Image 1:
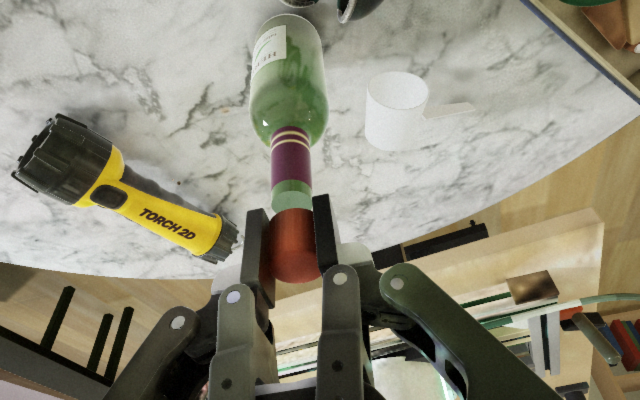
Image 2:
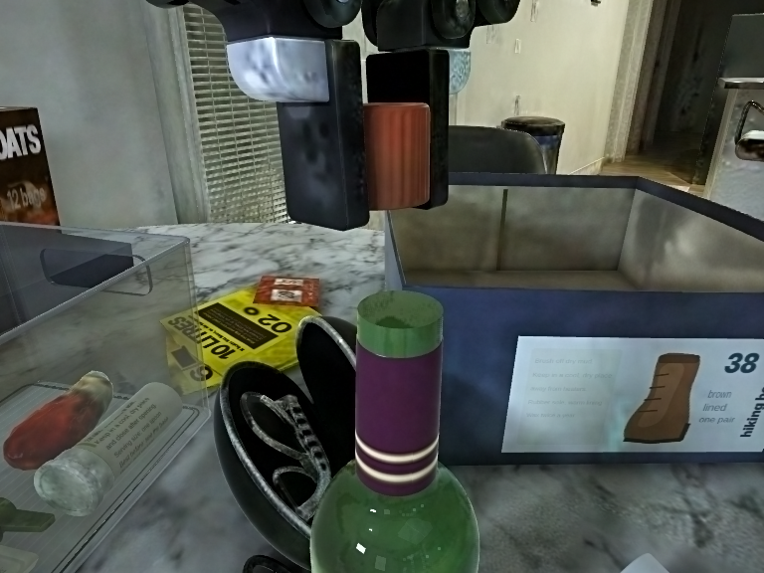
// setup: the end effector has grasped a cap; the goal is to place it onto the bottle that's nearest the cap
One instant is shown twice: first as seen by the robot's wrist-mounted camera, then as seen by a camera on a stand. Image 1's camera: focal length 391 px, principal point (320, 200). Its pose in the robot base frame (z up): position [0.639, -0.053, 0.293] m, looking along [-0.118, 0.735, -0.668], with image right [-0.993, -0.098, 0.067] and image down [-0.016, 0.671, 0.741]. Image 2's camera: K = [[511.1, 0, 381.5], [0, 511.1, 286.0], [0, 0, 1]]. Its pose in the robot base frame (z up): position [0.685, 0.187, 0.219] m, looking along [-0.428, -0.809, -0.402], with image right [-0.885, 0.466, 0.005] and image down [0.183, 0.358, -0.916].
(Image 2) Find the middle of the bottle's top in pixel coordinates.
(400, 307)
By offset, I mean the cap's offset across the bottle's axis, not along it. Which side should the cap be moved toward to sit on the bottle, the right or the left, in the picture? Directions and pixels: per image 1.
left
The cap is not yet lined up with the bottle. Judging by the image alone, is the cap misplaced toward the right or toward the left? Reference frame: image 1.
Toward the right
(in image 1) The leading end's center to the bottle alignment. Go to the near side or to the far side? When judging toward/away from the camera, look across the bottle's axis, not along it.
far side
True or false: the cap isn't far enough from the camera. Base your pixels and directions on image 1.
True
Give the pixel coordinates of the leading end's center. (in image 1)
(296, 226)
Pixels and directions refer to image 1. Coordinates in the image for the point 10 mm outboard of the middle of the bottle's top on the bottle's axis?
(292, 220)
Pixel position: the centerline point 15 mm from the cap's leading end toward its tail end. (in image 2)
(378, 135)
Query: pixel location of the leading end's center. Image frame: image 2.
(379, 200)
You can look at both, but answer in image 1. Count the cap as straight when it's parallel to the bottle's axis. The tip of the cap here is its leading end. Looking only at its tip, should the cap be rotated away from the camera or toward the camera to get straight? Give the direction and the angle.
Toward the camera, 3.3°
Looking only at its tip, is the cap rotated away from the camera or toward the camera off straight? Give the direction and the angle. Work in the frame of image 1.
Away from the camera, 3.3°
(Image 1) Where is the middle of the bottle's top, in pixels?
(292, 205)
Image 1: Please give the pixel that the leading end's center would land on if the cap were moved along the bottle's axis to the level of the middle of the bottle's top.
(294, 187)
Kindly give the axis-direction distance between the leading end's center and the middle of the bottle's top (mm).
23.3
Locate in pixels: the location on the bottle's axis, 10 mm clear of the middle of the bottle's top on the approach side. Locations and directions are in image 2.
(401, 268)
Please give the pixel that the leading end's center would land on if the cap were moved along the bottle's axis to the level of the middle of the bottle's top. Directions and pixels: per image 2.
(379, 288)
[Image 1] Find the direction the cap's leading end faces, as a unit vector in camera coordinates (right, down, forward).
[-0.07, -0.70, 0.71]
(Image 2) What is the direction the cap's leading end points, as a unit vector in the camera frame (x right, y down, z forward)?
[0.02, 0.94, 0.35]
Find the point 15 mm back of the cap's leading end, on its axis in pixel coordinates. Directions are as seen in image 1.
(297, 254)
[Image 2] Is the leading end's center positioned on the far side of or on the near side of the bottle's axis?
far side
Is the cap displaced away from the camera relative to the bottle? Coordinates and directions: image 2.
Yes
